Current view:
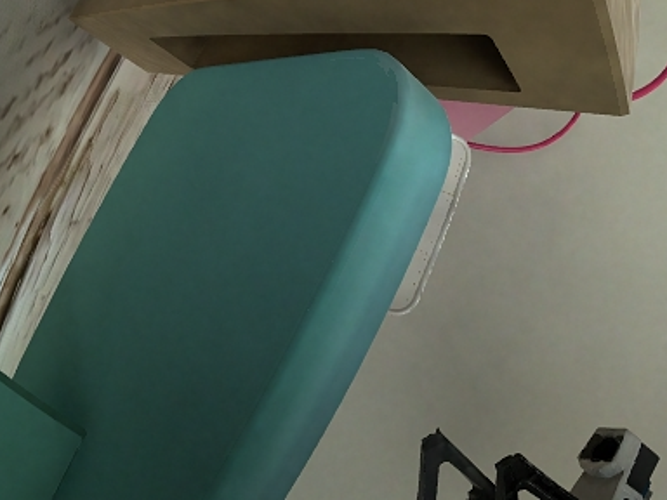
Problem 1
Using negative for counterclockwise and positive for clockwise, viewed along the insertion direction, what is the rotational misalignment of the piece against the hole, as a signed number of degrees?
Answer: -11°
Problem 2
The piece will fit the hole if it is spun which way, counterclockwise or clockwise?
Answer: clockwise
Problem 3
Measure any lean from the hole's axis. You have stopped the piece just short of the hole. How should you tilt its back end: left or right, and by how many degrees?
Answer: Right, 4°
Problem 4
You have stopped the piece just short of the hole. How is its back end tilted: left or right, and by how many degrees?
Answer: Left, 4°
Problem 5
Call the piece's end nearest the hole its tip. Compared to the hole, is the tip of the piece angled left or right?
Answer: Right.
